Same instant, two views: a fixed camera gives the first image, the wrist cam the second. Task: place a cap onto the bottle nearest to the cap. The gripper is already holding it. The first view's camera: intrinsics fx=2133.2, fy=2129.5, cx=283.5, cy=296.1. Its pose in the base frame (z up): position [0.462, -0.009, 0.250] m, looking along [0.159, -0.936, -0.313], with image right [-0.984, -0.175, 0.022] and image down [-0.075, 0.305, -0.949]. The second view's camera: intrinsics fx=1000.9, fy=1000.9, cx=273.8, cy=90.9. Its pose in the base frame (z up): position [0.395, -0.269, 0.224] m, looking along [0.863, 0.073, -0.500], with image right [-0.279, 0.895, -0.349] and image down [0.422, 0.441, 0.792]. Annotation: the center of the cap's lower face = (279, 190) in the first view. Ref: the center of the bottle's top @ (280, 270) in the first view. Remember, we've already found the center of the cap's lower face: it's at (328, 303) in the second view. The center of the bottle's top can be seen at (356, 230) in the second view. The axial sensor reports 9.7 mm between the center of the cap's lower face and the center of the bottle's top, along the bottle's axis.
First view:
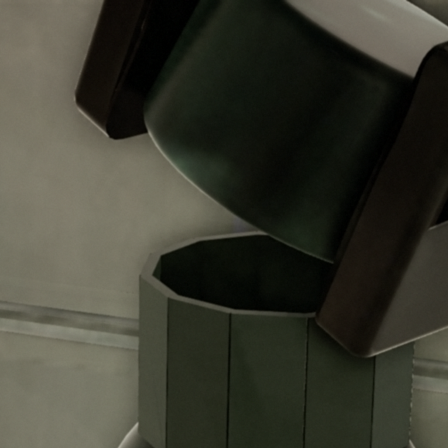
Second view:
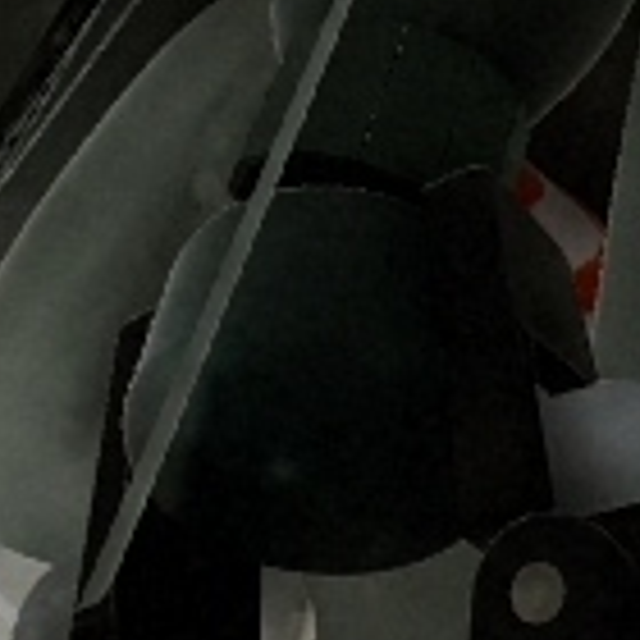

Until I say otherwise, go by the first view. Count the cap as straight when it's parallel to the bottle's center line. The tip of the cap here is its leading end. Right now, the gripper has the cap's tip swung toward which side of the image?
Left
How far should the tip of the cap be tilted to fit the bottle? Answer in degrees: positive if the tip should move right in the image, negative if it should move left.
+27°
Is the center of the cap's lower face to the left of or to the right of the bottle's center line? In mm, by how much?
left, 0.3 mm
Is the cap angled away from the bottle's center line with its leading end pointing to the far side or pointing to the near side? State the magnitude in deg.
far side, 6 degrees
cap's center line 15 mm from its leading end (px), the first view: (340, 81)
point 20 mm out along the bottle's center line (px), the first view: (283, 104)
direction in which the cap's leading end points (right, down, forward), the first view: [-0.47, 0.81, 0.36]
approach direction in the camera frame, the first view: [-0.02, 0.95, 0.31]
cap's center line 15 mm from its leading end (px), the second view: (309, 405)
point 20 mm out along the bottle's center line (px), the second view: (299, 387)
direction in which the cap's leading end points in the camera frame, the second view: [0.17, -0.52, 0.84]
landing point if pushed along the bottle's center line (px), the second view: (354, 230)
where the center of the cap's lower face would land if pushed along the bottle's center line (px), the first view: (277, 270)
